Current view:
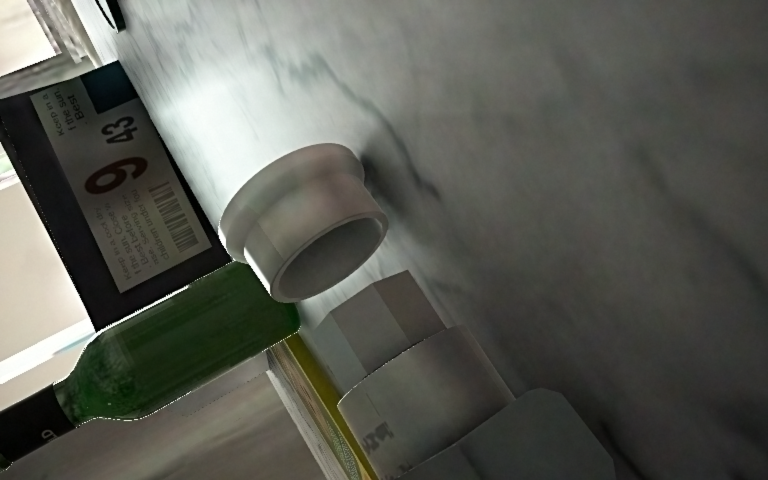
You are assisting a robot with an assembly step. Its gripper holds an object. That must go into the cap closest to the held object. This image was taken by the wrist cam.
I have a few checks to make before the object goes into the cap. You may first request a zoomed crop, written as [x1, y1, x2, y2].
[180, 110, 540, 470]
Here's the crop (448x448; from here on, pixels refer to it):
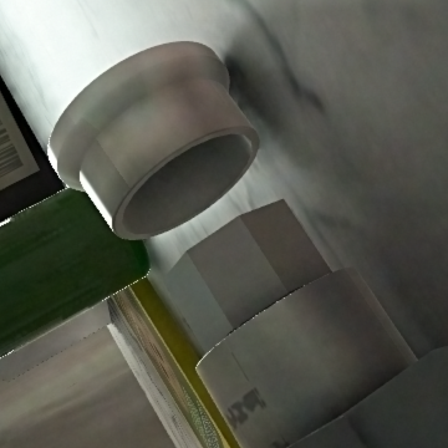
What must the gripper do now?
Tilt the object's tail end 3° right and 4° toward the camera, pivoting on its leading end. Move the object 3 mm away from the camera. Then push it straight in.
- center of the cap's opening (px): (188, 185)
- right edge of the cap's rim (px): (251, 141)
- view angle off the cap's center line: 68°
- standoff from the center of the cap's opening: 13 mm
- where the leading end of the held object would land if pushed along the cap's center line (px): (184, 180)
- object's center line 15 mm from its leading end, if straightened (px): (284, 320)
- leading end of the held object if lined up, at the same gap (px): (232, 247)
